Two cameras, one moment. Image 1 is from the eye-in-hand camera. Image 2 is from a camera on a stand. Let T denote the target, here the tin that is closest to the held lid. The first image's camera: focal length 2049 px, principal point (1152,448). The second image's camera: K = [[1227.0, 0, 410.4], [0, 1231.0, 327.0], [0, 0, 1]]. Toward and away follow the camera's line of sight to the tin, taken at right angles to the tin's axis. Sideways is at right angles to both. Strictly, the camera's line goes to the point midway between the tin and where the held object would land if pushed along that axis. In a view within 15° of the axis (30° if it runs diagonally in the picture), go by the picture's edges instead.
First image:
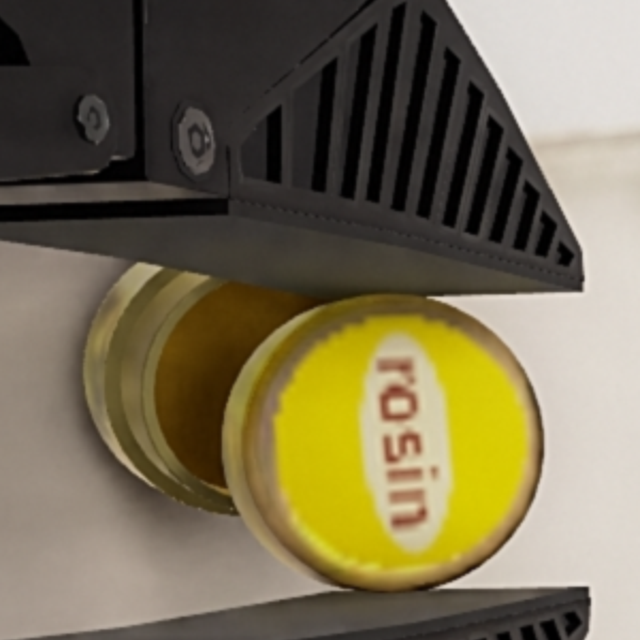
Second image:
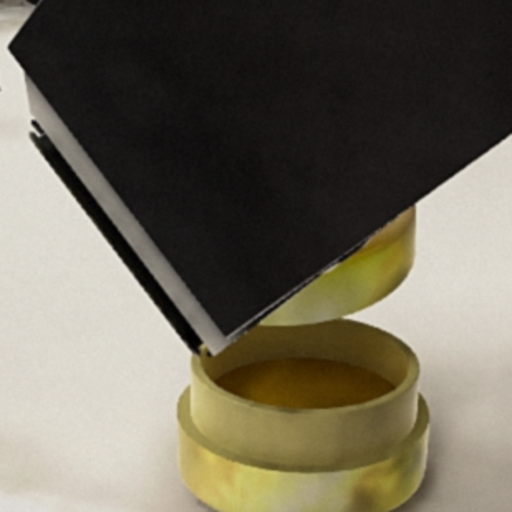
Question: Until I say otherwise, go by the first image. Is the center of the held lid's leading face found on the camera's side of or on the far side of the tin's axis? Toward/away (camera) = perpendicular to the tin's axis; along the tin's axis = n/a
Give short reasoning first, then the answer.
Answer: The first image: leading end at (376,444), tin at (279,387)
The second image: leading end at (289,251), tin at (306,359)
Let g be the gap along the axis, d the offset away from the first image's camera, and s the offset downward in the first image
s ≈ 1.0 mm
In the first image it looks 10.8 mm out along the axis: 0.38 g + 0.93 d - 0.01 s = 10.8
In the second image it looks 12.7 mm out along the axis: 0.9 g + 0.38 d + 0.2 s = 12.7
Solving: g = 10.9 mm, d = 7.2 mm
So: far side

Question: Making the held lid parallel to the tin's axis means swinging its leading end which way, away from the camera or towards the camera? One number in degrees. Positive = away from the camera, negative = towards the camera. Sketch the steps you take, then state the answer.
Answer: Leading end at (376,444)
10 mm back along its center line: (411,442)
If it were straight, that would be at (417,463)
The difference has a component of 14.1 px towards the camera
At about 9.57 px/mm, that's 14.1 / 9.57 = 1.5 mm
Its tail end leans asin(1.5 / 10) = 9° that way, so its leading end points away from the camera
So: -9

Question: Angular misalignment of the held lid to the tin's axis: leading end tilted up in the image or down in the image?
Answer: down
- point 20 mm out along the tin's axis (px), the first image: (355,423)
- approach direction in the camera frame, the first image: [-0.67, -0.19, 0.71]
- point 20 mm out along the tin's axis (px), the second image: (312,196)
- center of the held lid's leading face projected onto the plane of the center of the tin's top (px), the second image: (286,334)
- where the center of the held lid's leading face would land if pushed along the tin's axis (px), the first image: (335,425)

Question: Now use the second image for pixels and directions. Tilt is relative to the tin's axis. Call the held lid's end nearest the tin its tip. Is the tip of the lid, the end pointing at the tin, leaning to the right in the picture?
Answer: Yes

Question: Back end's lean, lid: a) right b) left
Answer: b
